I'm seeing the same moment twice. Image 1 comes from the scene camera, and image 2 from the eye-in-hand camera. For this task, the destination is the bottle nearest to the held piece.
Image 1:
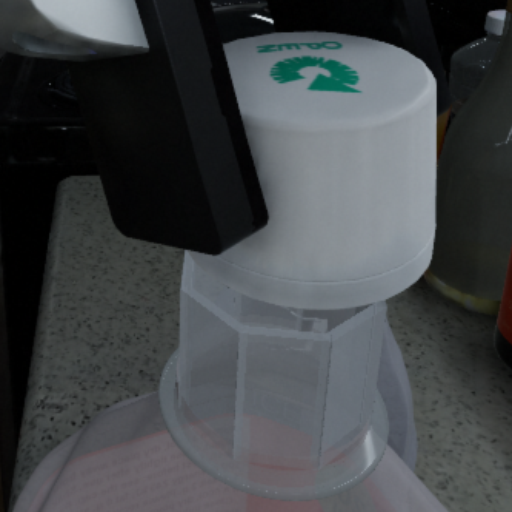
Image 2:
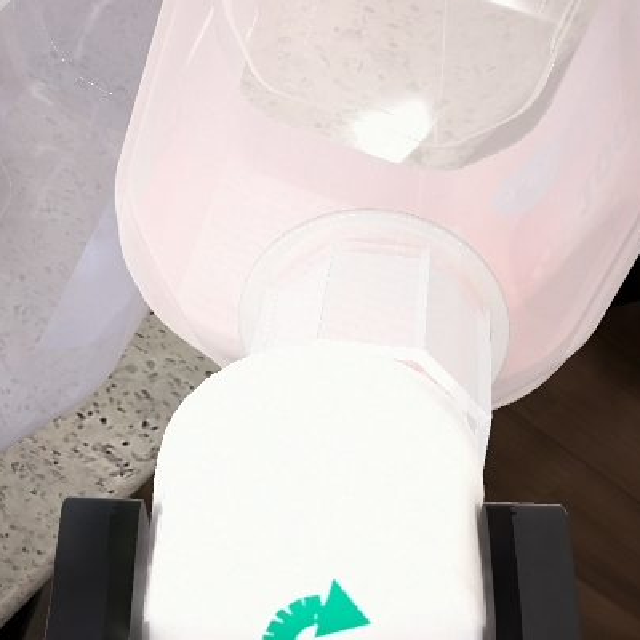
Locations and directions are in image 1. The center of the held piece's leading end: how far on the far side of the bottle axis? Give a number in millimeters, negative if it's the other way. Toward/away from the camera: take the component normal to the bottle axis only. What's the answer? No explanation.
3.1
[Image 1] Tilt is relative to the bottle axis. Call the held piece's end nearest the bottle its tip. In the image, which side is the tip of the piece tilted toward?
Right
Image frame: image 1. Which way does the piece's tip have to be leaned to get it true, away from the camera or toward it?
Toward
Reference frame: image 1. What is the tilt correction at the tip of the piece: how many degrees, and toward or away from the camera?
5° toward the camera
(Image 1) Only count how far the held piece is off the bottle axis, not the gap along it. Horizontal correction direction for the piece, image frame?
left
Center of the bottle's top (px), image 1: (279, 273)
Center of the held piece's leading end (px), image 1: (300, 228)
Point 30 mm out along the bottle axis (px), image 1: (294, 63)
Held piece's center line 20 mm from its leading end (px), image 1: (302, 94)
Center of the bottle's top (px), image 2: (361, 444)
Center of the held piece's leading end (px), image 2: (318, 475)
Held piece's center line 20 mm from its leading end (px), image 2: (318, 625)
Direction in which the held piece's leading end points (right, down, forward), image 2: [0.03, -0.54, 0.84]
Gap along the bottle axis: 5.6 mm
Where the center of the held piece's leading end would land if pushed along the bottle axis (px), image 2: (323, 441)
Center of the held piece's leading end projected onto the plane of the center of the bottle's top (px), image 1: (297, 263)
